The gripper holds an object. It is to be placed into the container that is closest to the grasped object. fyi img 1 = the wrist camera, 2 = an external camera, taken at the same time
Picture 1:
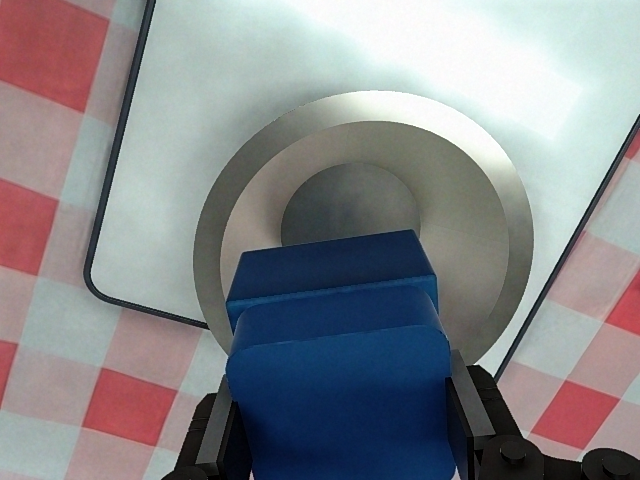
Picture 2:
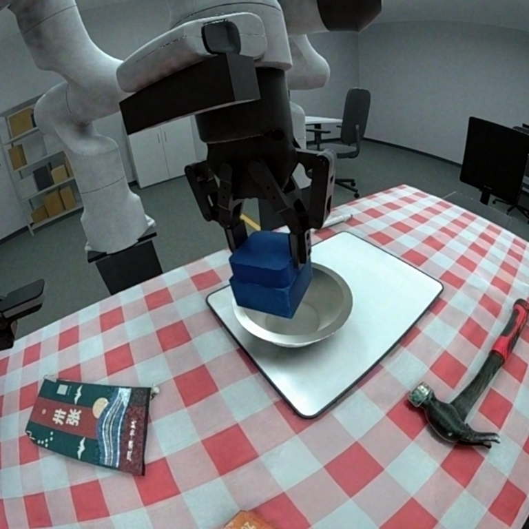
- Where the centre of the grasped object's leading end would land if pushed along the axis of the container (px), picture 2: [276, 298]
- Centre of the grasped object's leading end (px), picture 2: [275, 292]
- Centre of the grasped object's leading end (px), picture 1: [338, 313]
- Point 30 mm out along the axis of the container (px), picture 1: [383, 304]
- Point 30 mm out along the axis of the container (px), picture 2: [292, 273]
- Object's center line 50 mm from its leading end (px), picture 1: [345, 403]
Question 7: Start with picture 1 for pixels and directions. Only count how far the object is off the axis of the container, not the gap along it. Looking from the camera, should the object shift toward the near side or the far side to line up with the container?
Near side
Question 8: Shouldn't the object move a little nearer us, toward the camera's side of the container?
Yes
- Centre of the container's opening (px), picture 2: [292, 294]
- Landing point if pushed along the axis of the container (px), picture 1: [335, 302]
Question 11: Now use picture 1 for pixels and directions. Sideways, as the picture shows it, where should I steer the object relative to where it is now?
Further right
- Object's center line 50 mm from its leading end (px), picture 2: [268, 254]
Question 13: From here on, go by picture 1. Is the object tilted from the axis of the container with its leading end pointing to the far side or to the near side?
Near side
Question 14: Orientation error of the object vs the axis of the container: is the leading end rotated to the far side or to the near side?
Near side
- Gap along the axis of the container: 9.1 mm
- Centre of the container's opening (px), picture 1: [367, 269]
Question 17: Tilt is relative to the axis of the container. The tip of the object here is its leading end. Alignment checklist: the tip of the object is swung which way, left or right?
right
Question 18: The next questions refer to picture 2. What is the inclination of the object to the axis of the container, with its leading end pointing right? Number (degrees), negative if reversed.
6
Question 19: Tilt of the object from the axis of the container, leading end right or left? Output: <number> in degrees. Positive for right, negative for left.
6
